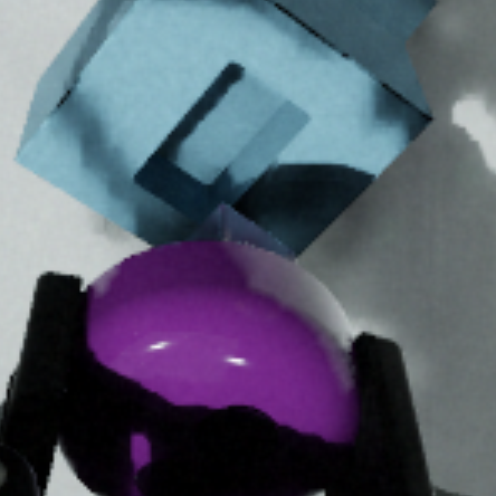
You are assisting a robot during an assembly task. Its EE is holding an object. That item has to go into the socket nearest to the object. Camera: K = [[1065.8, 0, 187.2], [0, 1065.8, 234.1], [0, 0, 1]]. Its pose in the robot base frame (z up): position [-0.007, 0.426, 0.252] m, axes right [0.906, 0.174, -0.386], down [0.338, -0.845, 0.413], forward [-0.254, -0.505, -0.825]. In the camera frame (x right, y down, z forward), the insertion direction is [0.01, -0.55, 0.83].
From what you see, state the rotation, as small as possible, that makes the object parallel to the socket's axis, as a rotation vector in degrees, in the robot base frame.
[0, 0, 0]
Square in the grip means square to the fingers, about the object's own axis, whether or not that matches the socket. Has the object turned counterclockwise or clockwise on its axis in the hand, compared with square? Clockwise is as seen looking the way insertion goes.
Clockwise
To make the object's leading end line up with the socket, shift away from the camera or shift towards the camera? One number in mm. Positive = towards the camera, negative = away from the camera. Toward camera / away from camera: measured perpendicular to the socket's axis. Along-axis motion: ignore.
10.1
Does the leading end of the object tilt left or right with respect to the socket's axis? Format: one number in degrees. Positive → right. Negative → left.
0.3
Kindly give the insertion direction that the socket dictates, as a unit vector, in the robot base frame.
[-0.39, 0.05, -0.92]
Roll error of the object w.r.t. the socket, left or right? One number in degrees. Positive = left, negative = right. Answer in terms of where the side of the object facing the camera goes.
-1.6
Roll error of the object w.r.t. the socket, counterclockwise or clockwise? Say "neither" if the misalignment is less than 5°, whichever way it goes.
neither
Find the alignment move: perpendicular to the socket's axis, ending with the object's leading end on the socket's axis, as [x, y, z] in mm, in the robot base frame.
[0.8, 10.5, 0.2]
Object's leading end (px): (206, 279)
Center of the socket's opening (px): (219, 149)
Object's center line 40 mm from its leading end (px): (205, 453)
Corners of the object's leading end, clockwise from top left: (222, 198), (297, 250), (191, 352), (118, 306)
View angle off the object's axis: 36.4°
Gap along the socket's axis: 26.4 mm
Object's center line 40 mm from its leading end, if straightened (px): (207, 451)
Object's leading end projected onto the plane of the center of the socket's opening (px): (205, 196)
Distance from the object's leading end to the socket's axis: 10.5 mm
